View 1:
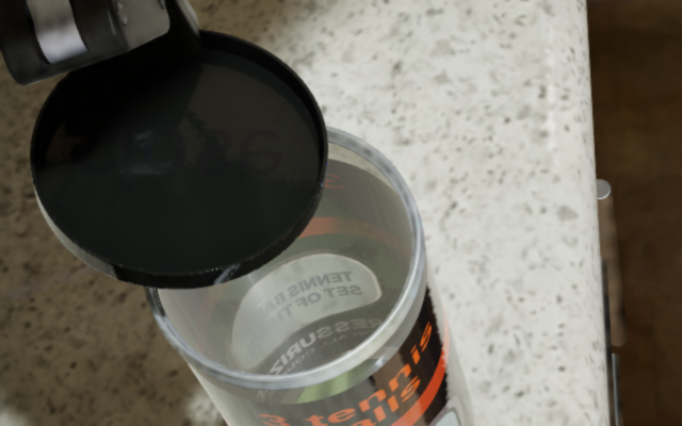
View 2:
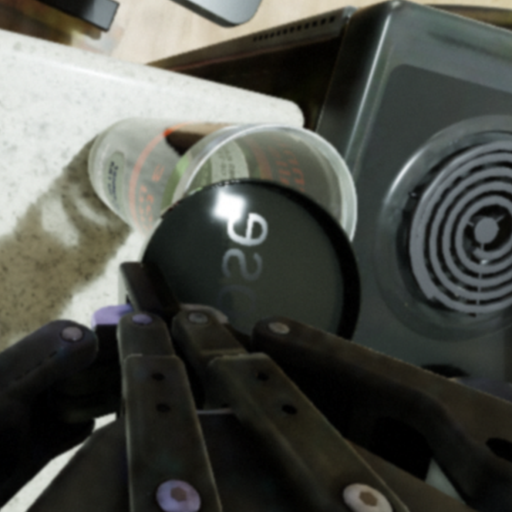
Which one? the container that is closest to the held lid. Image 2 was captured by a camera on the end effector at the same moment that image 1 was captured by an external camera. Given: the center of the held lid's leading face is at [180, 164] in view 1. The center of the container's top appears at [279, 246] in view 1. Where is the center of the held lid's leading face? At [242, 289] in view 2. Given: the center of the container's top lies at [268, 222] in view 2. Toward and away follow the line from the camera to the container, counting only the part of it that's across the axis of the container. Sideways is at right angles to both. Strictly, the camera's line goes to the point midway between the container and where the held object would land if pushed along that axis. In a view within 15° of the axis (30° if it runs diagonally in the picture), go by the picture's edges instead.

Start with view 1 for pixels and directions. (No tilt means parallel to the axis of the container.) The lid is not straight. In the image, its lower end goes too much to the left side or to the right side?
left

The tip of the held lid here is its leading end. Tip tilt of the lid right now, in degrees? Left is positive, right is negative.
+13°

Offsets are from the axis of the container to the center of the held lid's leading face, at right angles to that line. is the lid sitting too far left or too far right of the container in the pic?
too far left

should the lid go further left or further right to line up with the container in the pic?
further right

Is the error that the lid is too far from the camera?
Yes

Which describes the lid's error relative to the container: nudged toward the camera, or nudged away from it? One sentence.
It's nudged away from the camera.

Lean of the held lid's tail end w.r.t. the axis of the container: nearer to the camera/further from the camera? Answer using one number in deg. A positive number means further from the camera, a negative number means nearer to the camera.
2

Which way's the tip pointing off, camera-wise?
Toward the camera.

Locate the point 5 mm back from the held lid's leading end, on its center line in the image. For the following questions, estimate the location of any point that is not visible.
[179, 153]

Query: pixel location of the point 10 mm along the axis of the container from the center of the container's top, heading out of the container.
[271, 230]

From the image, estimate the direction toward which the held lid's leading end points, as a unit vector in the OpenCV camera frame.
[-0.02, 0.53, 0.85]

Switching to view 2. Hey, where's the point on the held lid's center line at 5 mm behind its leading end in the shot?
[247, 291]

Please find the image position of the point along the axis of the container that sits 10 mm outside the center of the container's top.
[283, 228]

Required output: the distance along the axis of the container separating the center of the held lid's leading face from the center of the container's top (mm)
21 mm

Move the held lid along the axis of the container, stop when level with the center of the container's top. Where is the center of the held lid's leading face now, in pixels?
[216, 270]

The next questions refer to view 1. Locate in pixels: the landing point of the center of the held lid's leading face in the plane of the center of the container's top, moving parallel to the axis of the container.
[198, 197]

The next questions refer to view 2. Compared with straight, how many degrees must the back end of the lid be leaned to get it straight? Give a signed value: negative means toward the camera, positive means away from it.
+10°
